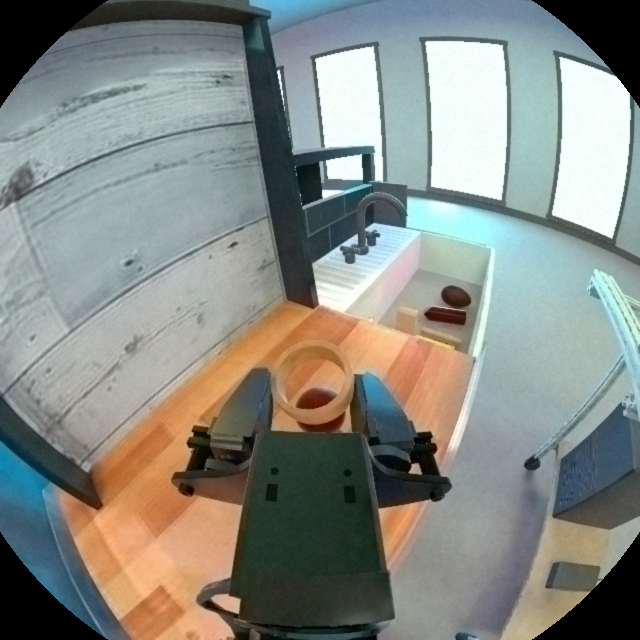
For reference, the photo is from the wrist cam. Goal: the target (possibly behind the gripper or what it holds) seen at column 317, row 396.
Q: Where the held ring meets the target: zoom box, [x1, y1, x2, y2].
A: [250, 320, 370, 440]
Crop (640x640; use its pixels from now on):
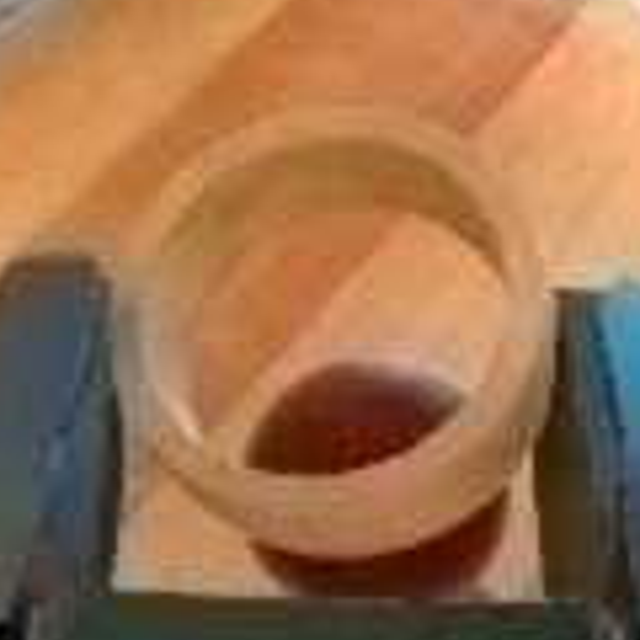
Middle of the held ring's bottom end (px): [352, 360]
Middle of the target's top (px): [359, 410]
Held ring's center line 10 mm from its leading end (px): [331, 320]
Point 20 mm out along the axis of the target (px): [337, 289]
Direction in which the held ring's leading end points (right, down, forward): [0.18, 0.58, 0.79]
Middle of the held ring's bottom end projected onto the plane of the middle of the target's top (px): [362, 415]
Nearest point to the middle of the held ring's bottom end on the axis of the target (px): [349, 354]
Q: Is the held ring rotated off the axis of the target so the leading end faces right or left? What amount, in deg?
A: 7° right
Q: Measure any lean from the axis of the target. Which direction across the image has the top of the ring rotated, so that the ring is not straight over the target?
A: Left
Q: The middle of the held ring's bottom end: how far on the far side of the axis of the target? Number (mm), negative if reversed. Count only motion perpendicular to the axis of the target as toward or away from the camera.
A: -1
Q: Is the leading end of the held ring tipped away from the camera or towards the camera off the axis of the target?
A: Away
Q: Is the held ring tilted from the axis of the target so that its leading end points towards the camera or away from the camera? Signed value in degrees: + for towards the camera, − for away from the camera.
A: -14
